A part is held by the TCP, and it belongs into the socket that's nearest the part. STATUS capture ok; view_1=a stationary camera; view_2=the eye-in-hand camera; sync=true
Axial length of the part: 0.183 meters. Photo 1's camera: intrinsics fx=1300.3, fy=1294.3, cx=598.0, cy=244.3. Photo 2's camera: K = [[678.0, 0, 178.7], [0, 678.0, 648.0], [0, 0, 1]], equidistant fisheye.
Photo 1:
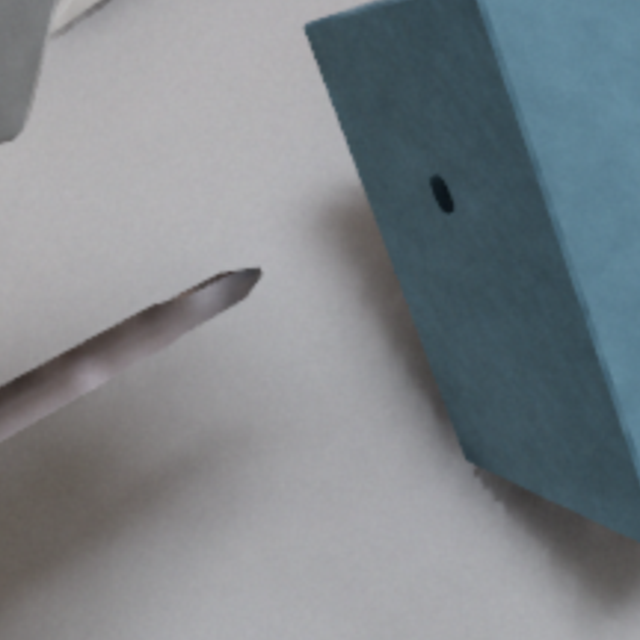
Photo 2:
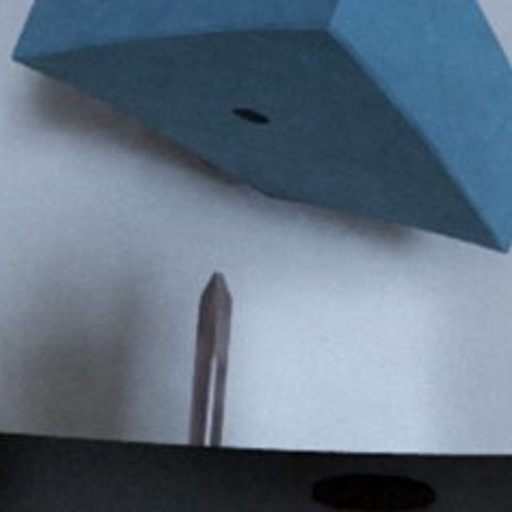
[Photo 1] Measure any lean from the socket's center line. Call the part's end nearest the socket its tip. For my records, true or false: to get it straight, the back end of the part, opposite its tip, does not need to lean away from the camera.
False
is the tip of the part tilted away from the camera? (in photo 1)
yes
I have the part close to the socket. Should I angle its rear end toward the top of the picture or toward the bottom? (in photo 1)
Top
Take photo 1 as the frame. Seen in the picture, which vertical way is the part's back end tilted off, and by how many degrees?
Down, 6°
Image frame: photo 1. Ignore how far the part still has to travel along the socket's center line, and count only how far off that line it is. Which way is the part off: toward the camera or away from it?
Toward the camera, 5.6 mm.
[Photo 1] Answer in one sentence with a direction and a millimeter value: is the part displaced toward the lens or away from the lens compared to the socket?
It is displaced 5.6 mm toward the lens.
